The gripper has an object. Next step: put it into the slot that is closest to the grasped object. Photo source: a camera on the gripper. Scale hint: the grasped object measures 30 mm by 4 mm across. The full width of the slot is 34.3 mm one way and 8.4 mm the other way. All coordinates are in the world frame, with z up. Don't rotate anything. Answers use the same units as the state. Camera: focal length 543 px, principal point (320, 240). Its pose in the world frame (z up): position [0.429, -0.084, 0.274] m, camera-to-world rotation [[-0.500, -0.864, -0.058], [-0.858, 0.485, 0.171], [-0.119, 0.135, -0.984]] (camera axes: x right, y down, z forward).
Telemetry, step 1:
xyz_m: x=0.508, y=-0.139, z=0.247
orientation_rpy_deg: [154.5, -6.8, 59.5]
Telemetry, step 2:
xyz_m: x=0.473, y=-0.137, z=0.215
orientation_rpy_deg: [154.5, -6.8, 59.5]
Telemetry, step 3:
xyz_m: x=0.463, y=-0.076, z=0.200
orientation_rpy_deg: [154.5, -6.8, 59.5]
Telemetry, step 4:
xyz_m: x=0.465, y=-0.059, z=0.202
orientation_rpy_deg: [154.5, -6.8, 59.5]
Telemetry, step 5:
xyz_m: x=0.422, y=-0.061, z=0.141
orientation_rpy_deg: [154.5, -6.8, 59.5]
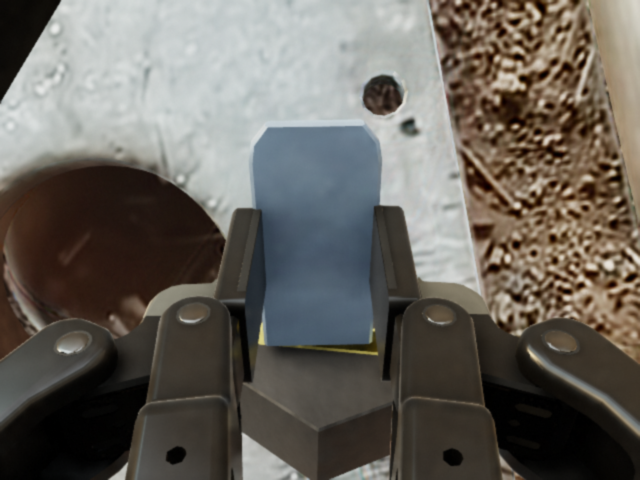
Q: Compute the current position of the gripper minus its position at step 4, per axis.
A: x=-0.043, y=-0.002, z=-0.061
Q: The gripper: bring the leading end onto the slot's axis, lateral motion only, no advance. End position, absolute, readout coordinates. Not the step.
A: x=0.422, y=-0.065, z=0.137
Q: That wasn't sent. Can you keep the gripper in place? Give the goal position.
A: x=0.422, y=-0.061, z=0.141
